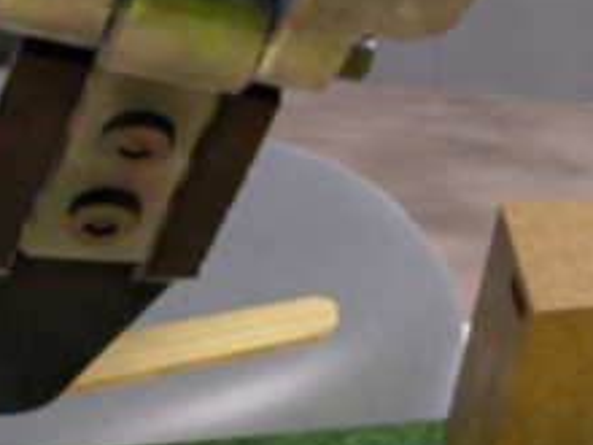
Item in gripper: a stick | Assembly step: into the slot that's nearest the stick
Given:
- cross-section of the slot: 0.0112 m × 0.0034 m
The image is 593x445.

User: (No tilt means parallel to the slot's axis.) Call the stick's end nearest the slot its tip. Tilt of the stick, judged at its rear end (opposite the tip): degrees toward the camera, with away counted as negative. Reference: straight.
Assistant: -8°

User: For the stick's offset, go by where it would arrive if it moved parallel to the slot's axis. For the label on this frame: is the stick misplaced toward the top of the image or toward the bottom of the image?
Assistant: Bottom

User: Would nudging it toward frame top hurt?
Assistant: No

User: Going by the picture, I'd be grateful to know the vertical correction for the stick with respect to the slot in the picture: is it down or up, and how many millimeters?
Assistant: Up, 0.9 mm

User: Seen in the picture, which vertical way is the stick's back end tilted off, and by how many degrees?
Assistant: Down, 8°

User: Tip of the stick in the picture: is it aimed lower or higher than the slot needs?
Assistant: higher

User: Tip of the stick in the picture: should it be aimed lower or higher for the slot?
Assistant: lower
